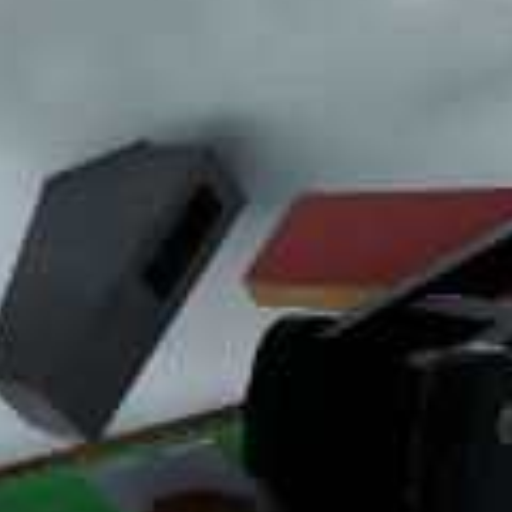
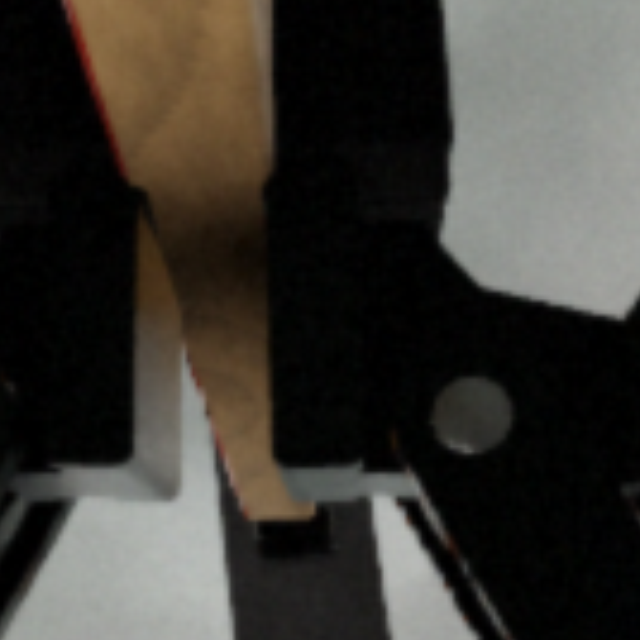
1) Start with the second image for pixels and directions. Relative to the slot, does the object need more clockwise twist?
No.
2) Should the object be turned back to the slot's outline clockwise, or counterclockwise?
counterclockwise
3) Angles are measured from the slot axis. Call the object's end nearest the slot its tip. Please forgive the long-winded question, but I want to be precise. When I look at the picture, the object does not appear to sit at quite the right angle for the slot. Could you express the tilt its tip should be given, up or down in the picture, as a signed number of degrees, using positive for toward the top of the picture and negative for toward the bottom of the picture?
+3°
